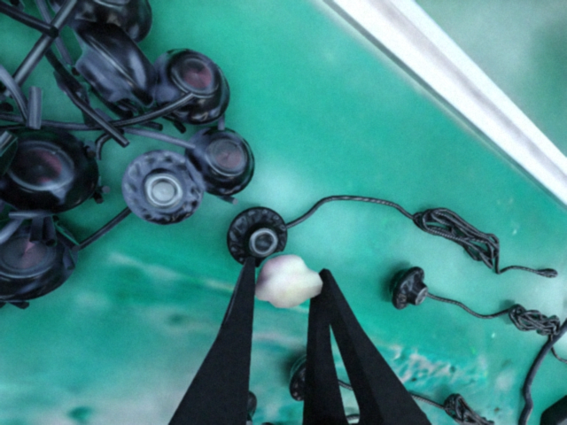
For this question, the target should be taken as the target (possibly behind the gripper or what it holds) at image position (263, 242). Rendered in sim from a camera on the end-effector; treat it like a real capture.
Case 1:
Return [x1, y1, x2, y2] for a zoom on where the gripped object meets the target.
[230, 200, 350, 320]
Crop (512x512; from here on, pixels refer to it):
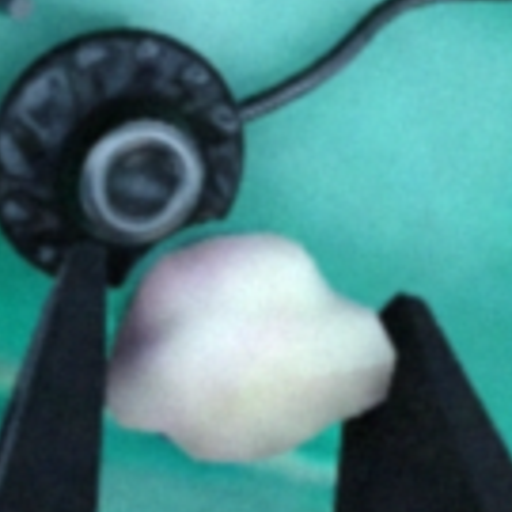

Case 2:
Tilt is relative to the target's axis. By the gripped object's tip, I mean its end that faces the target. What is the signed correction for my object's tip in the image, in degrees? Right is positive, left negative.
-12°

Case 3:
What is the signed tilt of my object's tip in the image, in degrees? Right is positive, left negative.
12°

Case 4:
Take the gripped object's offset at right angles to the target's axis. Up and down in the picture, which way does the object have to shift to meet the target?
Up

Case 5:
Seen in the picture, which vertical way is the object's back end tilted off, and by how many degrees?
Down, 3°

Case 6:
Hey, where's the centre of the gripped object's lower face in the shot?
[221, 320]

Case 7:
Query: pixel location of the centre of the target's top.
[143, 183]

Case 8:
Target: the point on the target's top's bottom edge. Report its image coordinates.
[144, 245]

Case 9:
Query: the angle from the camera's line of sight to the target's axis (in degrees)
24

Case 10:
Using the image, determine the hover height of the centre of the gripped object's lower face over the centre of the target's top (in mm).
33.6

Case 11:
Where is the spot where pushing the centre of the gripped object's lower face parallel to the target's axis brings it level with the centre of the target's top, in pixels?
[136, 229]
